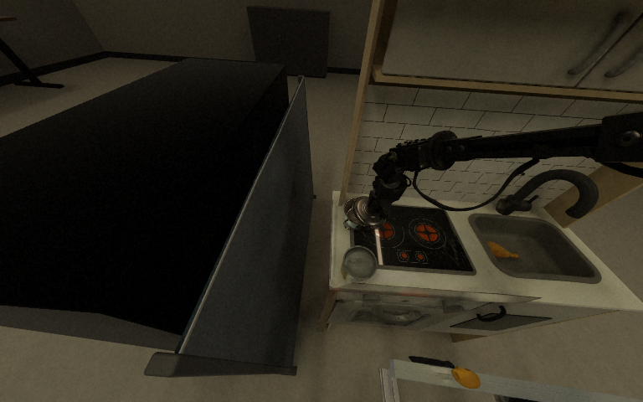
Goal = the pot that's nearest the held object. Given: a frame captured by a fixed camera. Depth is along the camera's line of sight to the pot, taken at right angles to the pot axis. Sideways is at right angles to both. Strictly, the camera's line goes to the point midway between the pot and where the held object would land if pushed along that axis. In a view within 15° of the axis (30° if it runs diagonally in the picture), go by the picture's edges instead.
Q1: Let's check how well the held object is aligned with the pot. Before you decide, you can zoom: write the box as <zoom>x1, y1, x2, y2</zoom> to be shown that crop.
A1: <zoom>320, 180, 420, 280</zoom>
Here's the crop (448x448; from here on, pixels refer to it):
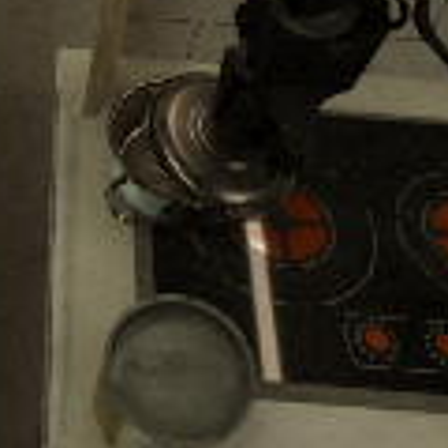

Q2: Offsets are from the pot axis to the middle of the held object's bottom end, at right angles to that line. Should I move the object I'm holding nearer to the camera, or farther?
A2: I should move it farther.

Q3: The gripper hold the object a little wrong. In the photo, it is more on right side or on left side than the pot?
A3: Right side

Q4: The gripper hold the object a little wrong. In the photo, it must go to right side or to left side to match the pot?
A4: Left side

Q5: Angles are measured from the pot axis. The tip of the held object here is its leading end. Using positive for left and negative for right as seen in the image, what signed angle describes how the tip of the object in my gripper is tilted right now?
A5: 14°

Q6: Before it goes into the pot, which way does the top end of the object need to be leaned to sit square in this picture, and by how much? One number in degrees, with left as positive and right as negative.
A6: 14°
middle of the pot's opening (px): [193, 137]
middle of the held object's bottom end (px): [222, 142]
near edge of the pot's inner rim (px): [171, 198]
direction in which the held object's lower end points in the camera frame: [-0.25, 0.55, 0.79]
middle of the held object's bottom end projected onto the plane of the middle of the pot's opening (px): [214, 161]
